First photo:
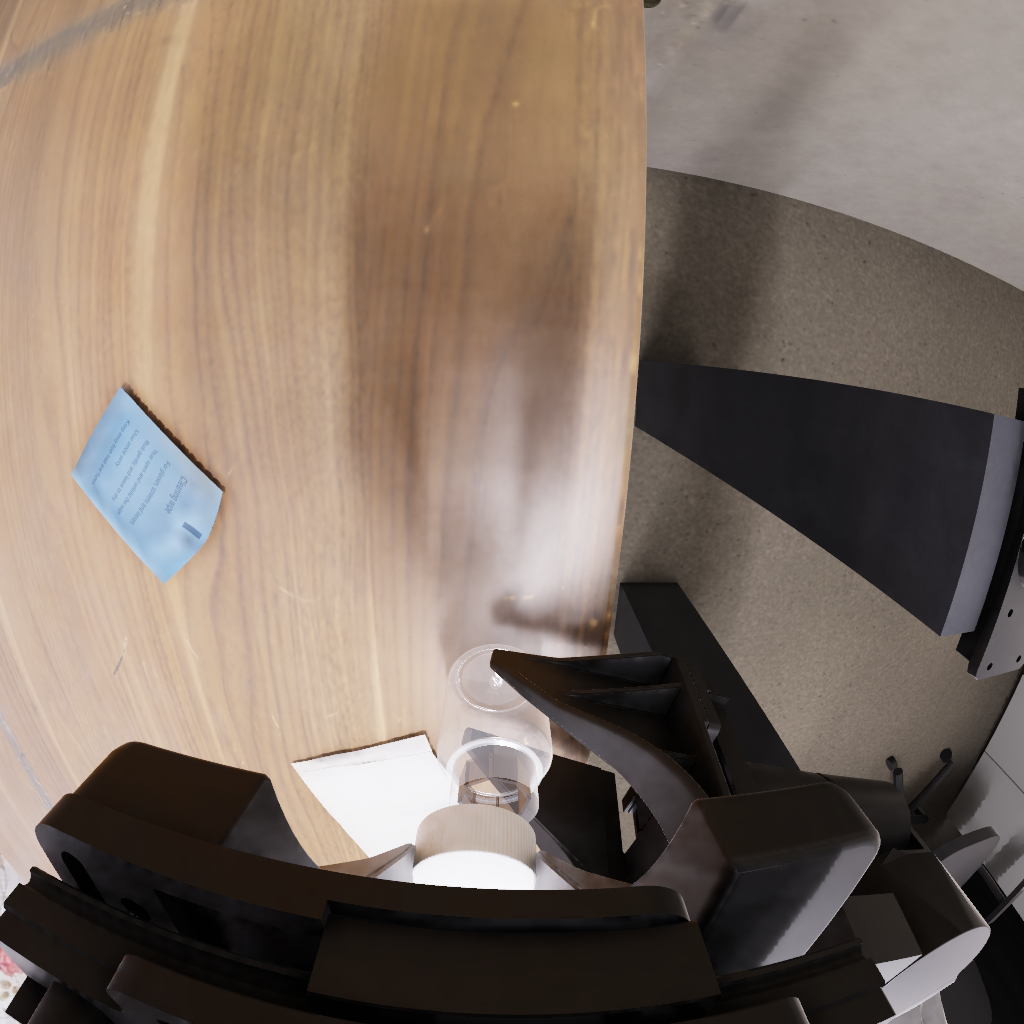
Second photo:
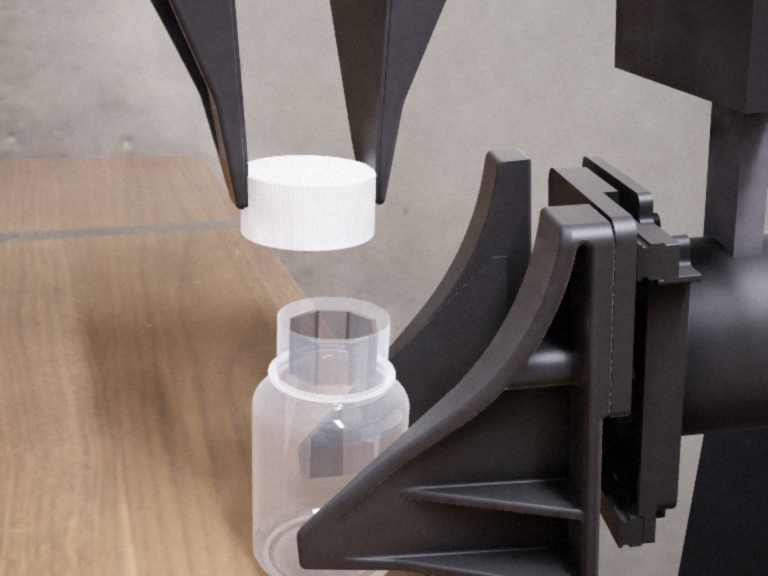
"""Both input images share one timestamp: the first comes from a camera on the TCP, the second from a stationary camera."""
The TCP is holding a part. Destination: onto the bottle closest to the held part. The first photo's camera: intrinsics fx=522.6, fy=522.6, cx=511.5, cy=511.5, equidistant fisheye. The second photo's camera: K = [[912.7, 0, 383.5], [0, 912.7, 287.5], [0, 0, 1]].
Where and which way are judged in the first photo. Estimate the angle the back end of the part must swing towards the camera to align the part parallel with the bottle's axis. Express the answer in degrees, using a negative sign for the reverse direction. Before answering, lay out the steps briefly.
If it were straight, the part would be seen about 53° from end-on
It's seen about 53° from end-on
Its back end leans 53 - 53 = 0°
So: 0
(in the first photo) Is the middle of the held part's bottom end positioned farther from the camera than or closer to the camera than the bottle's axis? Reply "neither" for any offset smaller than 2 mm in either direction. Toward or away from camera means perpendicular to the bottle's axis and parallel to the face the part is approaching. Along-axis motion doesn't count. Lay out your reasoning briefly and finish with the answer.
The first photo: leading end at (476, 839), bottle at (493, 801)
The second photo: leading end at (307, 231), bottle at (333, 325)
Let g be the gap along the axis, d the offset away from the first photo's camera, and s the offset to the right in the first photo
s ≈ -5.4 mm
In the first photo it looks 13.0 mm out along the axis: 0.76 g + 0.65 d + 0.01 s = 13.0
In the second photo it looks 26.0 mm out along the axis: 0.92 g - 0.37 d + 0.11 s = 26.0
Solving: g = 25.2 mm, d = -9.3 mm
So: closer
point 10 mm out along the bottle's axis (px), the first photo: (493, 821)
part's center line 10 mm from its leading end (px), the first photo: (474, 864)
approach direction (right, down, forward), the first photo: [-0.01, -0.30, 0.95]
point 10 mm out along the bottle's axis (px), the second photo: (334, 292)
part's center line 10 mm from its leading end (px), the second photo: (308, 196)
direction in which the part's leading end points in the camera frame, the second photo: [-0.04, 0.94, 0.34]
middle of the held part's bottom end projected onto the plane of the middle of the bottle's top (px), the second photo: (306, 315)
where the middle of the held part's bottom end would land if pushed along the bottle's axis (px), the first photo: (479, 784)
